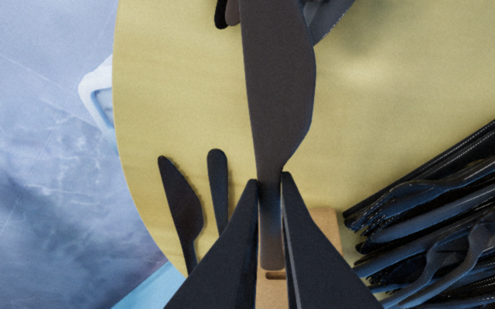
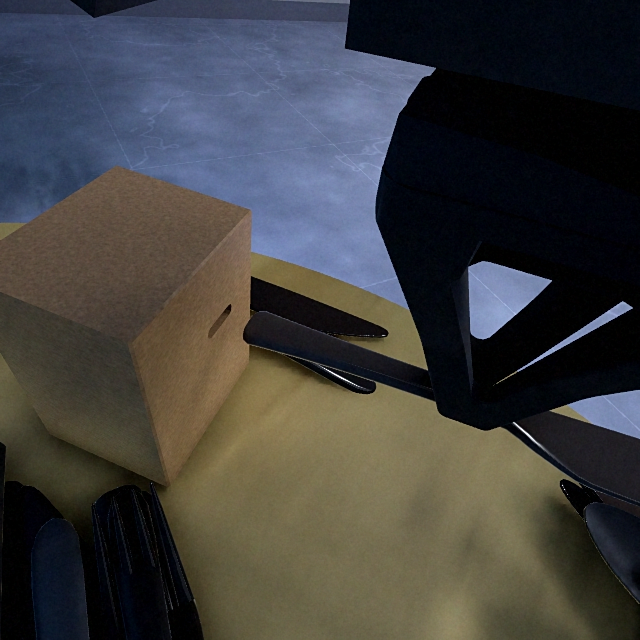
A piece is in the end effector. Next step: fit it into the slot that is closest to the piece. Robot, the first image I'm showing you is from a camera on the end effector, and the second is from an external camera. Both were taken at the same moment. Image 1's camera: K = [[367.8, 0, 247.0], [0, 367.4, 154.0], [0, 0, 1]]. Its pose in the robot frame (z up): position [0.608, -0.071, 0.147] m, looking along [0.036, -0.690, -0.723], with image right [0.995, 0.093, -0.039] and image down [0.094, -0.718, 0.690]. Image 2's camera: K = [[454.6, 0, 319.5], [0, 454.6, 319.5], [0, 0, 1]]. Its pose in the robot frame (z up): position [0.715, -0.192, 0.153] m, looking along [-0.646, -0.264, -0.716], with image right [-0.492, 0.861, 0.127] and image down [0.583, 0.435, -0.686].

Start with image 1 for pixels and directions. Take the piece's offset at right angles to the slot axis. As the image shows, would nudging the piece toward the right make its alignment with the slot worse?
No

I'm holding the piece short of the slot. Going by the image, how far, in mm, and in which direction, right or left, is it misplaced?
2.9 mm, left

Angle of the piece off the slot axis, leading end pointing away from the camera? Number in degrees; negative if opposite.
3

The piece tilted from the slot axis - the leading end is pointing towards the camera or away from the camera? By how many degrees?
away, 3°

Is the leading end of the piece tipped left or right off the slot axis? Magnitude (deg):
0°
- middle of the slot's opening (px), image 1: [278, 275]
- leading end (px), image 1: [272, 267]
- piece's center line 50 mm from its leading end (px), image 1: [271, 212]
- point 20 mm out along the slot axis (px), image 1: [278, 256]
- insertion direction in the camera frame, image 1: [0.07, 0.72, 0.69]
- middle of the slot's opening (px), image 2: [220, 321]
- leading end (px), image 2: [249, 324]
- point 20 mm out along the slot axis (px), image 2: [278, 343]
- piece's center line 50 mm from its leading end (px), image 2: [403, 377]
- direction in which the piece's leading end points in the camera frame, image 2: [-0.93, -0.31, 0.19]
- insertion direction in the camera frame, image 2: [-0.93, -0.34, 0.16]
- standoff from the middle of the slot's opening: 8.6 mm
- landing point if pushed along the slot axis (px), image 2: [224, 315]
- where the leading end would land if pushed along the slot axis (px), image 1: [273, 275]

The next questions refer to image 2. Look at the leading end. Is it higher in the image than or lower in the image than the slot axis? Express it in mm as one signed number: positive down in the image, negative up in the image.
-2.1

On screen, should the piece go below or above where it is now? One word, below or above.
below
